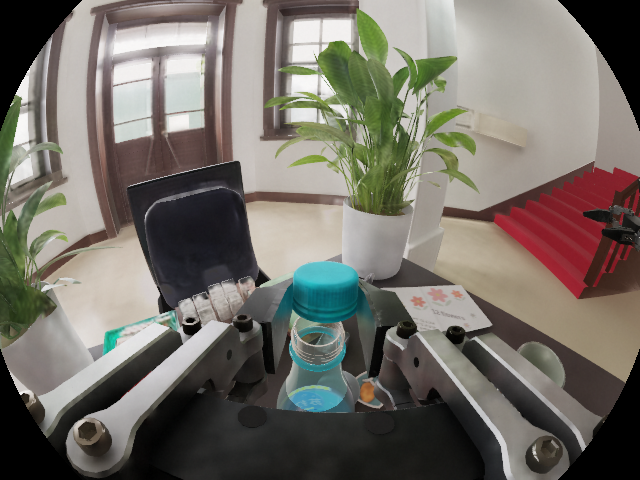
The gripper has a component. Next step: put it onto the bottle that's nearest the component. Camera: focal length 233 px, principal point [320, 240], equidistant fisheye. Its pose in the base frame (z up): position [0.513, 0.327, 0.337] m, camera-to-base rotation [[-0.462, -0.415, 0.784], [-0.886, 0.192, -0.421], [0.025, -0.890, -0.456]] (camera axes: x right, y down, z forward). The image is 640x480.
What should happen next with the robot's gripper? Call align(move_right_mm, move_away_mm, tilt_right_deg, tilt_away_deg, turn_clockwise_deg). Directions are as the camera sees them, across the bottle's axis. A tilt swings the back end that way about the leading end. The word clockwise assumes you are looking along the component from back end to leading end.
align(-2.8, -8.8, 0, -11, 0)
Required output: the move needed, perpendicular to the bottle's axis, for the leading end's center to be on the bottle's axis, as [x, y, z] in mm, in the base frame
[-6.3, 6.8, 0.0]
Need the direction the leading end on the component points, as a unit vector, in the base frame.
[-0.17, 0.09, -0.98]
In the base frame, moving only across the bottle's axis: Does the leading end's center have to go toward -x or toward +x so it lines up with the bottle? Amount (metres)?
0.006 m -x
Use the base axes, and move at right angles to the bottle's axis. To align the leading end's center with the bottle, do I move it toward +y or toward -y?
+y
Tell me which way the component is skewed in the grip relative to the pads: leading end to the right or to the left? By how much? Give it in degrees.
0°
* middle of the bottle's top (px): [318, 328]
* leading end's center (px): [324, 304]
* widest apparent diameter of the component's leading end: 67 px
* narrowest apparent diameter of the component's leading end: 35 px
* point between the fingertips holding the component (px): [325, 283]
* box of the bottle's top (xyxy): [292, 310, 343, 348]
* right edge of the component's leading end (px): [358, 304]
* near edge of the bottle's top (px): [316, 348]
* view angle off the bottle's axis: 41°
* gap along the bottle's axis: 0.008 m
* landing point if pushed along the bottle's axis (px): [324, 315]
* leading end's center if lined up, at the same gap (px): [318, 317]
